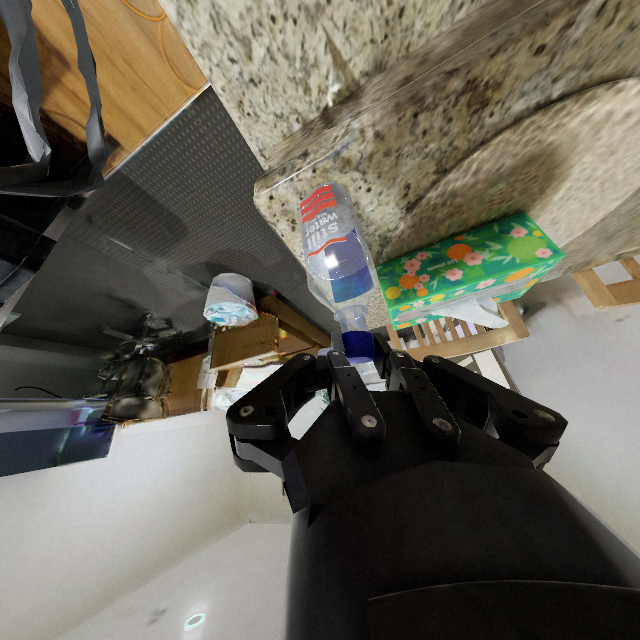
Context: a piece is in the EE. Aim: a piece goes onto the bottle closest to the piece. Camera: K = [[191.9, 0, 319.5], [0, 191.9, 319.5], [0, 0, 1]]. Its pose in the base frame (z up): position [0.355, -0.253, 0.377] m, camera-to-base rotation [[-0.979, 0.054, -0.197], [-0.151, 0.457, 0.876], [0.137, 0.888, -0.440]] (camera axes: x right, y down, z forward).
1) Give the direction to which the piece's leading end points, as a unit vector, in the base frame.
[-0.16, -0.04, -0.99]

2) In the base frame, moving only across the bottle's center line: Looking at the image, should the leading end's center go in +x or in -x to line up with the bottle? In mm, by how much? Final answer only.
2 mm -x

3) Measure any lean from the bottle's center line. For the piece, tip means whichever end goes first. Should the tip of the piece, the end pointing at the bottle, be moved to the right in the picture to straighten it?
No

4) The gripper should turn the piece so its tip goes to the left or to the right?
So the tip goes to the left.

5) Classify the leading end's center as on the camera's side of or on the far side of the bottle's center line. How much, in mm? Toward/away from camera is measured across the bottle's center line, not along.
Hard to tell from this view: probably between 11 mm to the camera's side and 0 mm. I'd look again from closer, or from another side.

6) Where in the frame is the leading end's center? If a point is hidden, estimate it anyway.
(355, 336)

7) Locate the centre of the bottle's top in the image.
(355, 333)

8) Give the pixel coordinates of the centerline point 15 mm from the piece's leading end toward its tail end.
(356, 353)

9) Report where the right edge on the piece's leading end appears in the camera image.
(373, 335)

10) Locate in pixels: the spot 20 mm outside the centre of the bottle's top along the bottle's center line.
(360, 355)

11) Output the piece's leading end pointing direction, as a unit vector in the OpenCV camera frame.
[0.02, -0.90, 0.43]

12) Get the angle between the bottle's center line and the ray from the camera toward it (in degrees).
69.7

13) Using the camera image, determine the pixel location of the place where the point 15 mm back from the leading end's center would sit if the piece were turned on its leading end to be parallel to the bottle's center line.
(359, 353)

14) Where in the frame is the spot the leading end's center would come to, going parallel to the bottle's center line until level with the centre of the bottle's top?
(354, 332)
